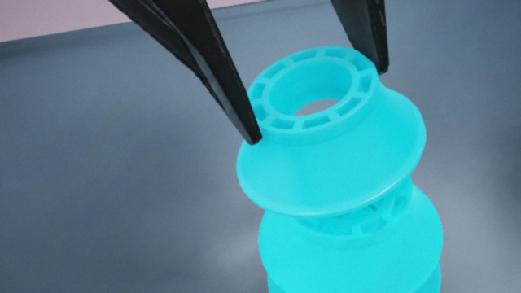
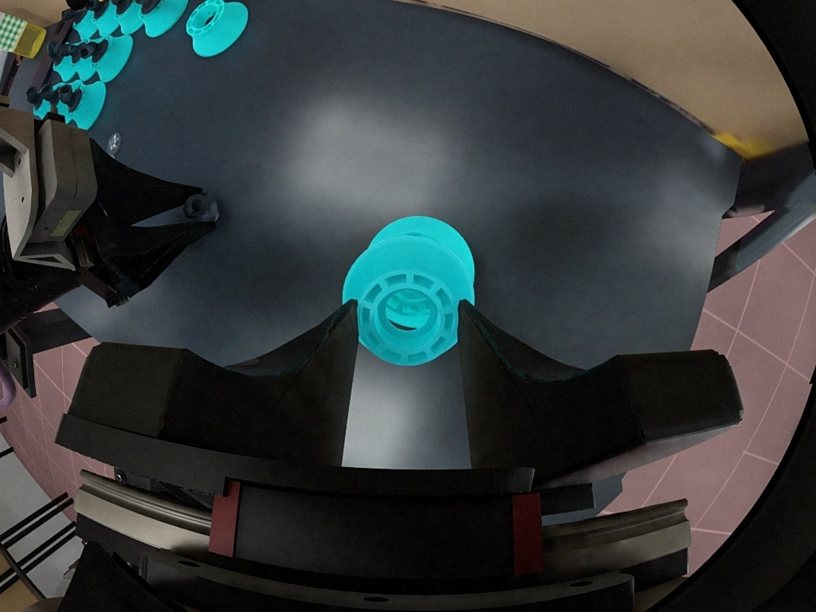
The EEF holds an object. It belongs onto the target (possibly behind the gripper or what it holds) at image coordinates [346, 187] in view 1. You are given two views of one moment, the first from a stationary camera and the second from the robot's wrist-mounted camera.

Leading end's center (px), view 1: (329, 147)
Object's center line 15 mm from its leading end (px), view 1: (318, 112)
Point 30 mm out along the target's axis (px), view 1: (342, 121)
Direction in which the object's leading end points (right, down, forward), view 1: [0.29, 0.73, 0.62]
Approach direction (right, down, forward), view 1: [0.11, 0.68, 0.72]
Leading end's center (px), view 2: (408, 301)
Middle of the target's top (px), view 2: (412, 275)
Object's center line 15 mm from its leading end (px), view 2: (407, 311)
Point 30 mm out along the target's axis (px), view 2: (403, 279)
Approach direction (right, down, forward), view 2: [0.13, -0.14, 0.98]
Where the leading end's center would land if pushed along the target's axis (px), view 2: (410, 299)
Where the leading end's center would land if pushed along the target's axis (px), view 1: (330, 162)

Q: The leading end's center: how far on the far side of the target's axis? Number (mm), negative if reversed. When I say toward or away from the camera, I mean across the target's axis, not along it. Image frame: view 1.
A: +11.3

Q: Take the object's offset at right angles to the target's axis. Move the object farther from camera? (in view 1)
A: No

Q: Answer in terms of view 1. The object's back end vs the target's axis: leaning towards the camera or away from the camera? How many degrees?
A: 6 degrees away

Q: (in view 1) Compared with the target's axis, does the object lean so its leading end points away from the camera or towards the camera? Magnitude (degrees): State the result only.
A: 6 degrees towards

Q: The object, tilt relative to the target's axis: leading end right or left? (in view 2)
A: Left

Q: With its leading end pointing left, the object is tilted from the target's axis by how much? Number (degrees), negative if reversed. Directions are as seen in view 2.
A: +6
